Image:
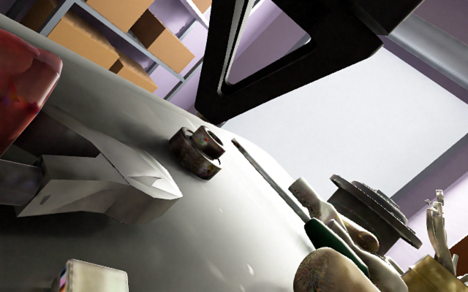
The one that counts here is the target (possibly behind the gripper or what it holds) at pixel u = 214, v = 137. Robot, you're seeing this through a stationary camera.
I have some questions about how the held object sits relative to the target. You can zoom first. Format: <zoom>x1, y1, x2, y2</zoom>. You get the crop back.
<zoom>150, 80, 250, 180</zoom>
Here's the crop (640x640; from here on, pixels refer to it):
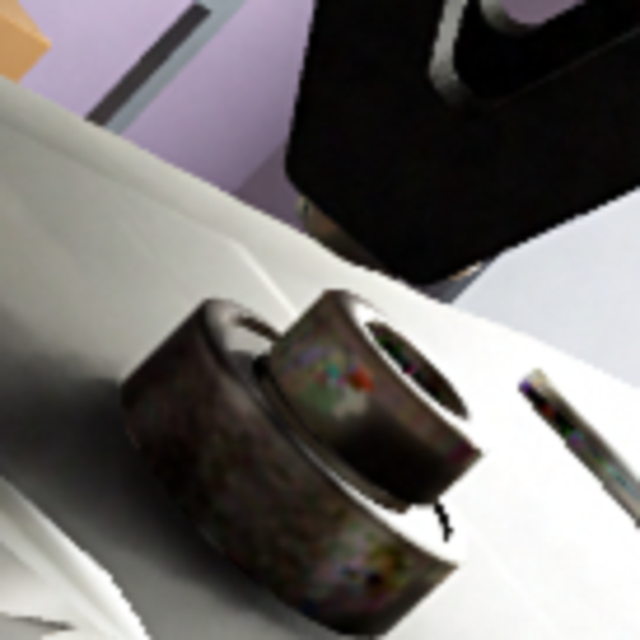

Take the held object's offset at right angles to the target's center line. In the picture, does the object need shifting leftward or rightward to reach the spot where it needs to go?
It needs shifting rightward.

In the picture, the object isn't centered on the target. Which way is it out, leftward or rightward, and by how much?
Leftward, 8.8 mm

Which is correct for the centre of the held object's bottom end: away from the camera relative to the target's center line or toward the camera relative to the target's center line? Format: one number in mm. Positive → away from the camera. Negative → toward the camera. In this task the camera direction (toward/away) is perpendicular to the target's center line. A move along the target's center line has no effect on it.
2.9

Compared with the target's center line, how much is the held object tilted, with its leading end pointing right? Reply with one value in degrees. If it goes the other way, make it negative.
24.5

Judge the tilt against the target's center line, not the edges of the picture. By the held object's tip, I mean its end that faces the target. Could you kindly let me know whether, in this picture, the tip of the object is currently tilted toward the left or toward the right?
The tip is tilted toward the right.

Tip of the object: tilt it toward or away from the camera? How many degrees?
Toward, 17.0°

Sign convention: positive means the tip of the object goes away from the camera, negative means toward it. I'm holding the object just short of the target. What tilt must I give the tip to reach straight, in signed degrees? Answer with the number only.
-17.0

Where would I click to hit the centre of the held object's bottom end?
[386, 241]

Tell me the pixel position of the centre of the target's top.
[414, 364]

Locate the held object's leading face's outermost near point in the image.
[366, 274]

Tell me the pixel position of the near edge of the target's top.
[401, 382]

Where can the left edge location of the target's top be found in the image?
[331, 281]

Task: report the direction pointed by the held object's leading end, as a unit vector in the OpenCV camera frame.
[-0.31, 0.84, 0.43]

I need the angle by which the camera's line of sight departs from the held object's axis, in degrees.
68.0 deg

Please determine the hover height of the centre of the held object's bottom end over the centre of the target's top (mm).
5.2 mm

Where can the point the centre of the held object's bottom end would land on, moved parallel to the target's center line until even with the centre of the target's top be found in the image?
[343, 284]
